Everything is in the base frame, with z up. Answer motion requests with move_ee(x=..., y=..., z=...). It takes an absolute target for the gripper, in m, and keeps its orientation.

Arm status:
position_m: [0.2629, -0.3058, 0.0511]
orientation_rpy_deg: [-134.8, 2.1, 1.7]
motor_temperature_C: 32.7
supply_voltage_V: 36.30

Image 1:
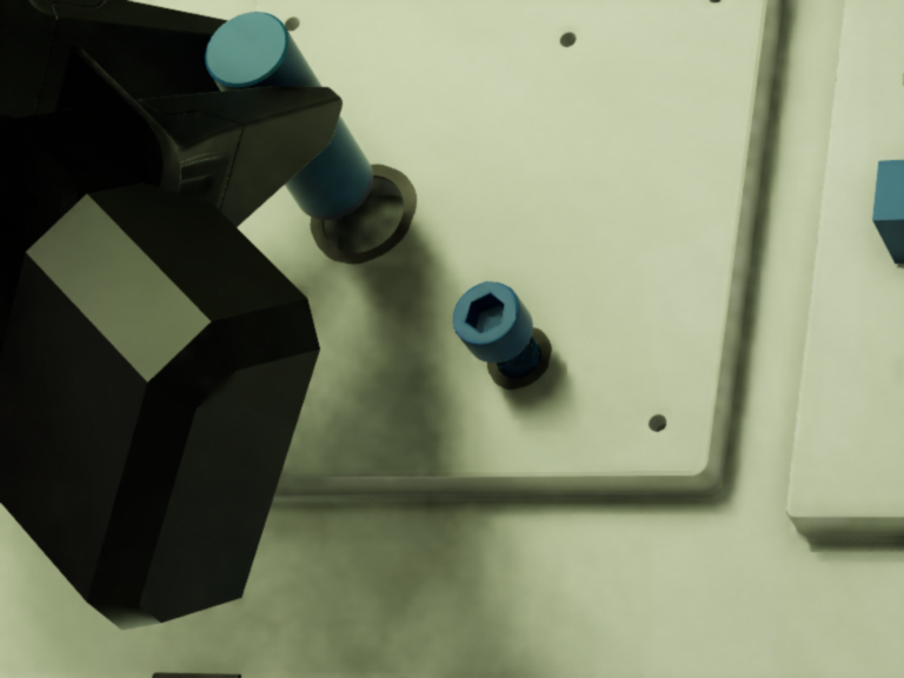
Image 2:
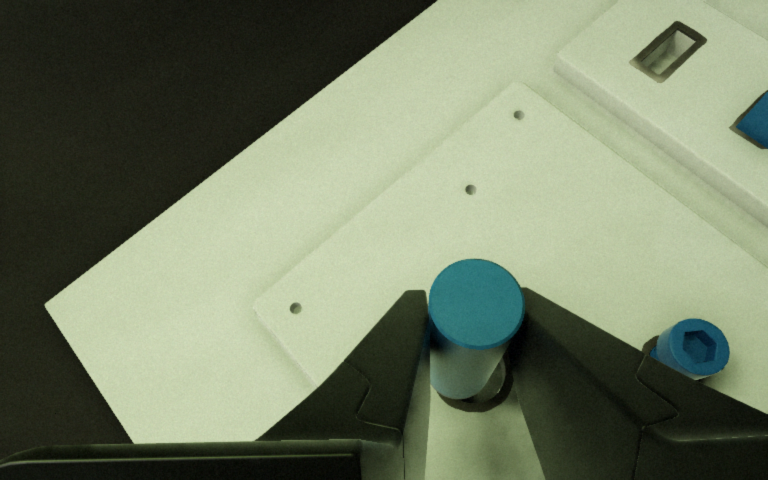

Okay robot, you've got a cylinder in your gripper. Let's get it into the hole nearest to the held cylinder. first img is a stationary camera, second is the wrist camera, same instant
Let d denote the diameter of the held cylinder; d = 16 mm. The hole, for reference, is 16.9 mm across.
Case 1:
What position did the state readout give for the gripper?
[0.2629, -0.3058, 0.0511]
